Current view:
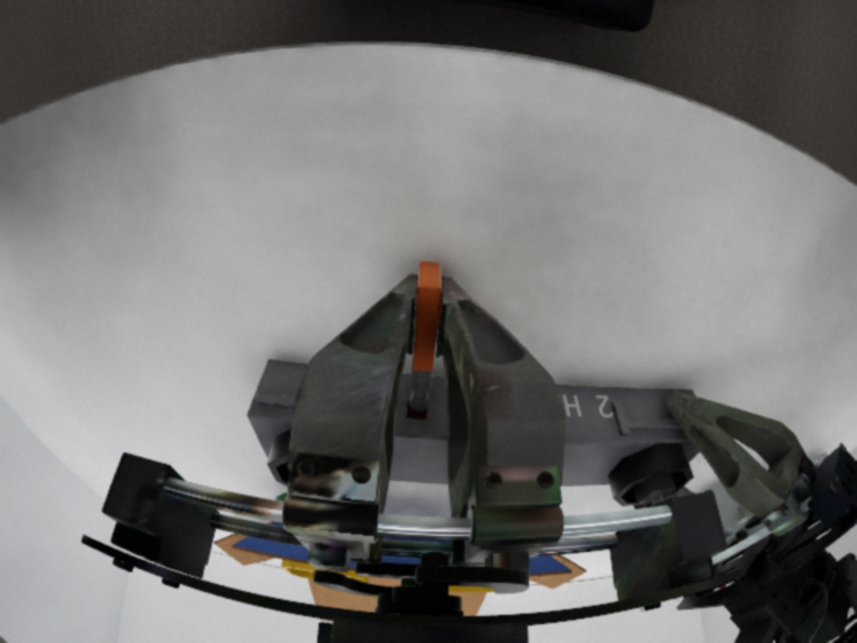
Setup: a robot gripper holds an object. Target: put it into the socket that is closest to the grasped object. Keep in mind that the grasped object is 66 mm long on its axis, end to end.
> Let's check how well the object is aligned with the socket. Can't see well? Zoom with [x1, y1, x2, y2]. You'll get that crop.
[330, 320, 470, 460]
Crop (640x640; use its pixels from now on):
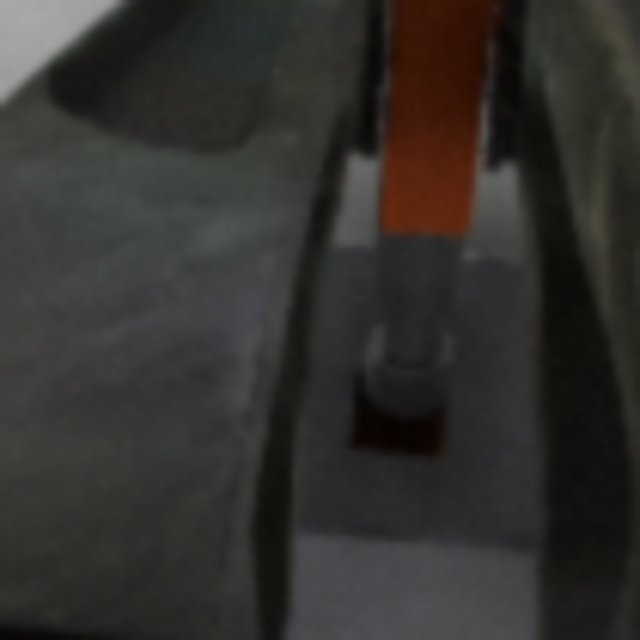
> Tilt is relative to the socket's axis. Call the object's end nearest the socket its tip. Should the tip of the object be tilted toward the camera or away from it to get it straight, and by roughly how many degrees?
Away from the camera, 8°
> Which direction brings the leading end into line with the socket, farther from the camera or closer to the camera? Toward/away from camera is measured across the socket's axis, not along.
Closer
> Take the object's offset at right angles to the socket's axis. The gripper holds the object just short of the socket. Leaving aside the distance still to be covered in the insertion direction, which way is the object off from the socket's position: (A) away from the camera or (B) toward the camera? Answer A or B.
A
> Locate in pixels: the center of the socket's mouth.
[400, 414]
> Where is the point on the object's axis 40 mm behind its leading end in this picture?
[434, 59]
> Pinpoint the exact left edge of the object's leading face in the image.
[366, 387]
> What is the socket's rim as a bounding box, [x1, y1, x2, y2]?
[349, 371, 449, 457]
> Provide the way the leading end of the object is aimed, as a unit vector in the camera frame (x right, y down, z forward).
[-0.07, 0.83, 0.55]
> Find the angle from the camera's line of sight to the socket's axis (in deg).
36°
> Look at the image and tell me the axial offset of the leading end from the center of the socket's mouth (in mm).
1.4 mm
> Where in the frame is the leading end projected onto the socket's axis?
[401, 406]
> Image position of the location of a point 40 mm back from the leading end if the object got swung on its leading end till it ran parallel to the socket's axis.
[440, 101]
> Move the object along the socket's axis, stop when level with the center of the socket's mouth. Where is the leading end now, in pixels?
[405, 400]
